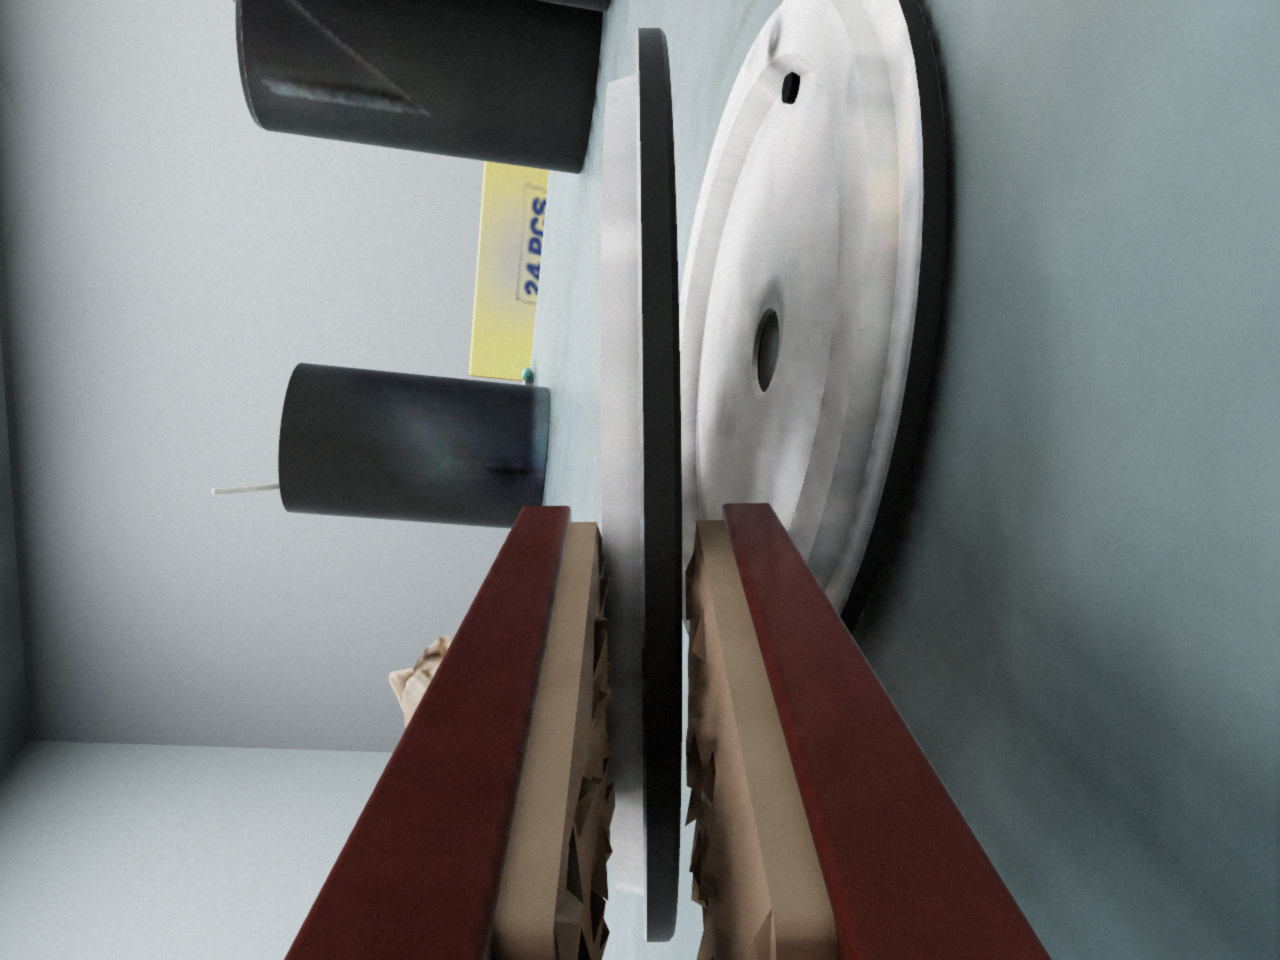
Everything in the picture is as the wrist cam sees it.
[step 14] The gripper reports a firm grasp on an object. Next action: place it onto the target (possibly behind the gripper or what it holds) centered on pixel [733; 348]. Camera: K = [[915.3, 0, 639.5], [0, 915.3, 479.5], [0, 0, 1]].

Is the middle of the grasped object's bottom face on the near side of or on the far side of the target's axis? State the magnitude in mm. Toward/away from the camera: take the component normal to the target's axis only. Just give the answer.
16 mm to the near side
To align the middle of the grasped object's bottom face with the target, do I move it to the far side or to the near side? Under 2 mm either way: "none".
Far side
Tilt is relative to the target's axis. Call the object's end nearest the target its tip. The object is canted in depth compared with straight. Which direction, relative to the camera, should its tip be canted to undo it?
Away from the camera
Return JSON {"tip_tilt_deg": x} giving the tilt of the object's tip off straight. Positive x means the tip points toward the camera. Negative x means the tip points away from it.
{"tip_tilt_deg": 9}
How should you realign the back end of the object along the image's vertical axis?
Tilt it up
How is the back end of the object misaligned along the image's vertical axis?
Tilted down
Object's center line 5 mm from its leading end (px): [620, 484]
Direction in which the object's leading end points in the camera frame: [1.00, -0.01, 0.00]
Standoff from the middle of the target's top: 11 mm
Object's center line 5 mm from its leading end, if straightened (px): [620, 480]
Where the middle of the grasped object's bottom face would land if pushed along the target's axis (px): [754, 491]
